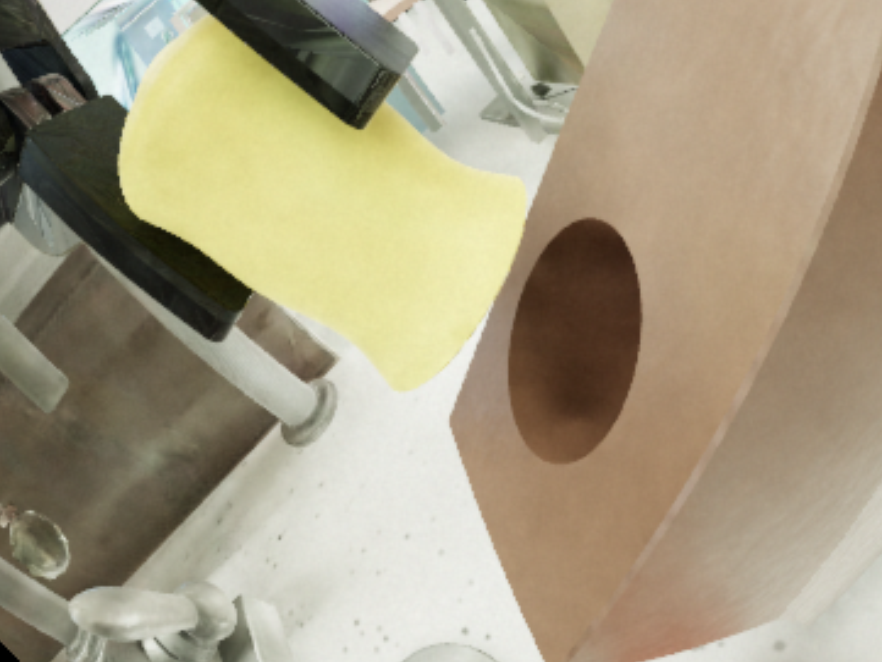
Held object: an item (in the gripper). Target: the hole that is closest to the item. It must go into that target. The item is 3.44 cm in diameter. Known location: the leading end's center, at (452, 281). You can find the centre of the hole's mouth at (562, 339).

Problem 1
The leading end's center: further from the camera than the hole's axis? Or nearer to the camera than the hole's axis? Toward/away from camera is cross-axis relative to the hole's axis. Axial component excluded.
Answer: Further
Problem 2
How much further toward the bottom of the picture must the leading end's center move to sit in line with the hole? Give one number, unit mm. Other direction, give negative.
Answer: 4.8
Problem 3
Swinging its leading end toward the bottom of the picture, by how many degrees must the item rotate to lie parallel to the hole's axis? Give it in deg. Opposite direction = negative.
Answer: -16
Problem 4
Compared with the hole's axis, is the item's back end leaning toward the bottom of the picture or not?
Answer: No
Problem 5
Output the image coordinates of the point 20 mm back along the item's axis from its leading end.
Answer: (328, 201)
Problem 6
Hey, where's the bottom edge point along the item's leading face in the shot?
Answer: (394, 390)
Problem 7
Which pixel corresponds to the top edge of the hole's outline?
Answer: (585, 218)
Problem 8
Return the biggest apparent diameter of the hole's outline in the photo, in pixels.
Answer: 249 px
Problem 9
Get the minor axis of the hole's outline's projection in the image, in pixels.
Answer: 128 px
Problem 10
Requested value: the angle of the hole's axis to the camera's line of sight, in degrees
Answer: 61 degrees
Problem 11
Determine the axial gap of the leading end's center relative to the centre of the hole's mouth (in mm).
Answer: 17.6 mm
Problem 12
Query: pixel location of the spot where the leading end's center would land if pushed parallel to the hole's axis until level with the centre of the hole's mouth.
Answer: (562, 306)
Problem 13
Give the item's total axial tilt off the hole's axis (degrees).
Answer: 16 degrees
